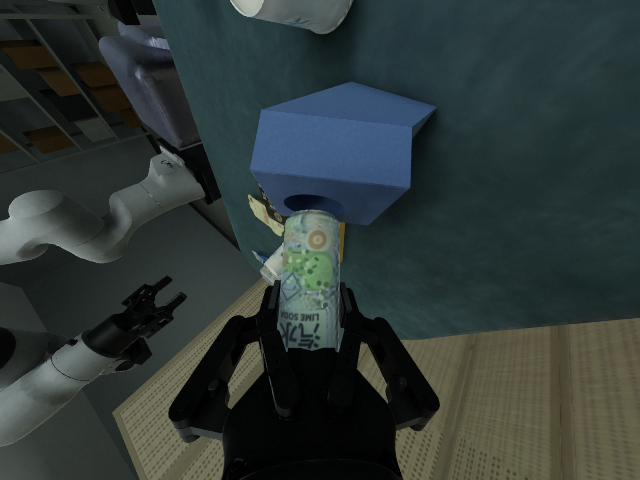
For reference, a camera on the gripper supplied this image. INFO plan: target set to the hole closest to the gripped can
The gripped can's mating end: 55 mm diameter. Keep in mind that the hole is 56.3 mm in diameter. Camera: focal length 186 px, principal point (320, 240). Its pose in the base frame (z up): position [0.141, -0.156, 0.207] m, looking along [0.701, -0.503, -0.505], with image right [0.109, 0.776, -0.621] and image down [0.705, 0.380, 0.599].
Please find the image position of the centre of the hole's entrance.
(314, 207)

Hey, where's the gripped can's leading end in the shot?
(313, 216)

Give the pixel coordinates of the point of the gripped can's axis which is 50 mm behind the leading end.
(311, 266)

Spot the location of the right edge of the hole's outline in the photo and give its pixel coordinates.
(343, 211)

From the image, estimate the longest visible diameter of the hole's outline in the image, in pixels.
61 px

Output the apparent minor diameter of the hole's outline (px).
21 px

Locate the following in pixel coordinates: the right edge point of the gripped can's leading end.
(334, 218)

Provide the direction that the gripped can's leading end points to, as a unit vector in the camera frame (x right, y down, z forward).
[0.03, -0.98, 0.21]

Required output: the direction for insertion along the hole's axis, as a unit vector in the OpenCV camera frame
[0.11, -0.98, 0.17]

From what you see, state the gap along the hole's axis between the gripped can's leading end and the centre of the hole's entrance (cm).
0.42 cm

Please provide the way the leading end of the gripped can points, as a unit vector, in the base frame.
[-0.54, -0.45, -0.71]

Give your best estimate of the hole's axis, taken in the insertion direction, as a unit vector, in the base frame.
[-0.56, -0.37, -0.74]

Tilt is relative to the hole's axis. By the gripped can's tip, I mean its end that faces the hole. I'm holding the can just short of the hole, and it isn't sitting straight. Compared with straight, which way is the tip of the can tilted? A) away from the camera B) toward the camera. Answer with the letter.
A

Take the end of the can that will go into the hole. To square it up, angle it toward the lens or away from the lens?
Toward the lens

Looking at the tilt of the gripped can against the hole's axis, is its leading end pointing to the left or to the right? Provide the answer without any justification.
Left

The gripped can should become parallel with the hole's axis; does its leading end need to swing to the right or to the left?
Right

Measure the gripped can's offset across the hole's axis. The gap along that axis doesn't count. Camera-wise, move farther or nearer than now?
Nearer

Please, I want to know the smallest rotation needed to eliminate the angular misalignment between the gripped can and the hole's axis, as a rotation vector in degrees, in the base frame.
[4, 0, -3]

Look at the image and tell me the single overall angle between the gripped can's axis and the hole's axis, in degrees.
5 degrees
